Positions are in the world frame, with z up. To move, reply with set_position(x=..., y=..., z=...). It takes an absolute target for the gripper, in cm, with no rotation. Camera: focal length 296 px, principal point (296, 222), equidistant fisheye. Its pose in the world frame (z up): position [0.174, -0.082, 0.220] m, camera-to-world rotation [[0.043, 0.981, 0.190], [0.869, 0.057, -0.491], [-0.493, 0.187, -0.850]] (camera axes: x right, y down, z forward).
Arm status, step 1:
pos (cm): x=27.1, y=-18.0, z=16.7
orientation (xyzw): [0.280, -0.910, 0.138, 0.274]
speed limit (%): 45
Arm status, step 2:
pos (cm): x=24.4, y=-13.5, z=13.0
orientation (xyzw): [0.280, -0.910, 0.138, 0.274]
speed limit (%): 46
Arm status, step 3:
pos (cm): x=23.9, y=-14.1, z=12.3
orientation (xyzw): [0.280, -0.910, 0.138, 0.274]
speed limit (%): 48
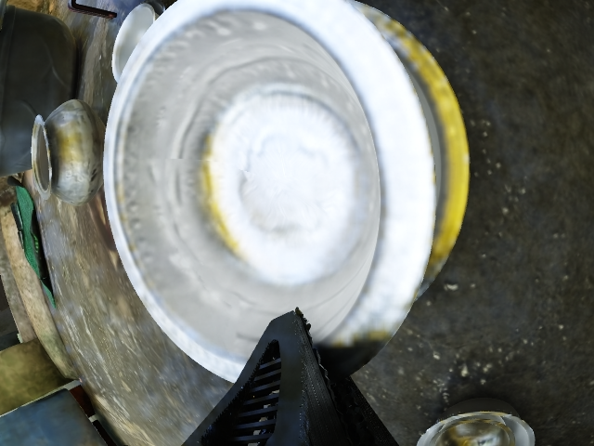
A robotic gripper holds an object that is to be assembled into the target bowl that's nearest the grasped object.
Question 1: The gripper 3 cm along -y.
set_position(x=23.9, y=-17.1, z=12.3)

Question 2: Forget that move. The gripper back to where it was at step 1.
set_position(x=27.1, y=-18.0, z=16.7)

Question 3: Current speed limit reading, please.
48%

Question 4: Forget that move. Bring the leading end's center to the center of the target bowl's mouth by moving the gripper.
set_position(x=23.2, y=-15.4, z=11.5)
